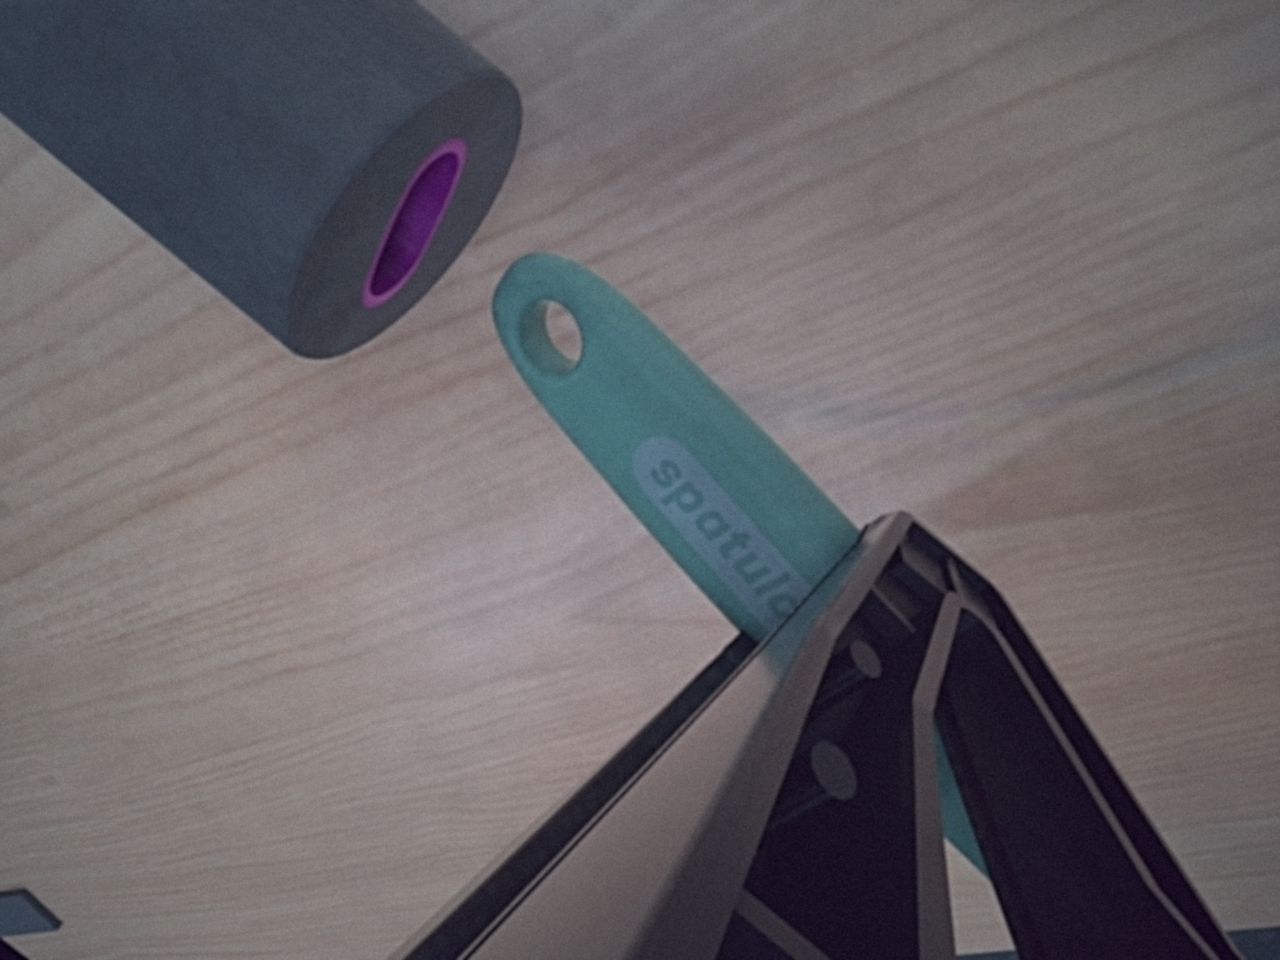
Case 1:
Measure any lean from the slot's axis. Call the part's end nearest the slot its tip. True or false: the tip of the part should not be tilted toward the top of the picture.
True
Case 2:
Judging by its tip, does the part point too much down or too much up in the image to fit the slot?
up
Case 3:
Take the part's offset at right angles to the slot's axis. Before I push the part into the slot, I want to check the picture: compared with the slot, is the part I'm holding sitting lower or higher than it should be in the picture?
higher
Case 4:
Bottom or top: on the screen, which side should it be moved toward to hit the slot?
bottom
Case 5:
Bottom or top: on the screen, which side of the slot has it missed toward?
top
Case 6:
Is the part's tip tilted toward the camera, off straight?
No.
